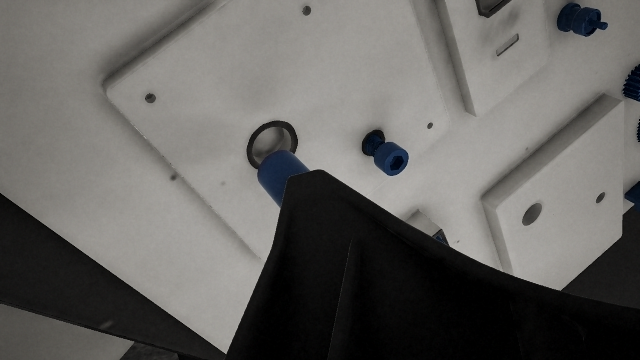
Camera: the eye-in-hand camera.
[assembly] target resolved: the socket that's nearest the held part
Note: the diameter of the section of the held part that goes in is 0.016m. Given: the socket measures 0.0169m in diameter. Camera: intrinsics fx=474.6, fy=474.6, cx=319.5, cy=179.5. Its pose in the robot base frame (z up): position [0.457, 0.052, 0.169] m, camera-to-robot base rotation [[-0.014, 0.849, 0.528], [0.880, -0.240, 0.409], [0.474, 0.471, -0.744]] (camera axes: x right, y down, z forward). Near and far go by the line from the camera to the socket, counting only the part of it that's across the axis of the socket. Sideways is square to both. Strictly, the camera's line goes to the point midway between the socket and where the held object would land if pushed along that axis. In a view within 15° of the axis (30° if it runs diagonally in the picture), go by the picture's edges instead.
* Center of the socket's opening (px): (272, 146)
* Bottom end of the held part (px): (277, 169)
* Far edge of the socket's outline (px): (284, 159)
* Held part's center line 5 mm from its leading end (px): (283, 176)
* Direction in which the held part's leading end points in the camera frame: [-0.52, -0.50, 0.69]
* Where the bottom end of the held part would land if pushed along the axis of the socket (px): (256, 145)
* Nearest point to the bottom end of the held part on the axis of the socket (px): (294, 169)

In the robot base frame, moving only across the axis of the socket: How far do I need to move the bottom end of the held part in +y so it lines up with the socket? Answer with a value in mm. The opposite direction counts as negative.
6.9

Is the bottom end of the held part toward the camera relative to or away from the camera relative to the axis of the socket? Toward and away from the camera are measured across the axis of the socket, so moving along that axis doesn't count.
Toward

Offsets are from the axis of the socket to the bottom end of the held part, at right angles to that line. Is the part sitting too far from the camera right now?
No

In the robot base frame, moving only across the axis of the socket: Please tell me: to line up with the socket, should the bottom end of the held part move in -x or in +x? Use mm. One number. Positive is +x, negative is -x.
2.1

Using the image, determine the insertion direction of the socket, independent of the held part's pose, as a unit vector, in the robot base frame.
[0.00, 0.00, -1.00]

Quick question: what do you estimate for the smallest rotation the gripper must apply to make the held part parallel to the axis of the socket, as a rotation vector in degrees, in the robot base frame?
[3, -3, 0]

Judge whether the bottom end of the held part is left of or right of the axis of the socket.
Left

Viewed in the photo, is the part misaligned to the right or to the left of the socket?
Left

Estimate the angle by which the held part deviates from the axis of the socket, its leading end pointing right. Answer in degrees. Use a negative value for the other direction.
-1

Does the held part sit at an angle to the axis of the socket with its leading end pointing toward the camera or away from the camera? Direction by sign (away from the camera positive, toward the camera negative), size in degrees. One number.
-4

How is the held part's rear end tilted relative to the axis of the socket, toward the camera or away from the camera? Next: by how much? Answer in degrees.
Away, 4°
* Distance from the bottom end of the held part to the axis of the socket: 7.2 mm
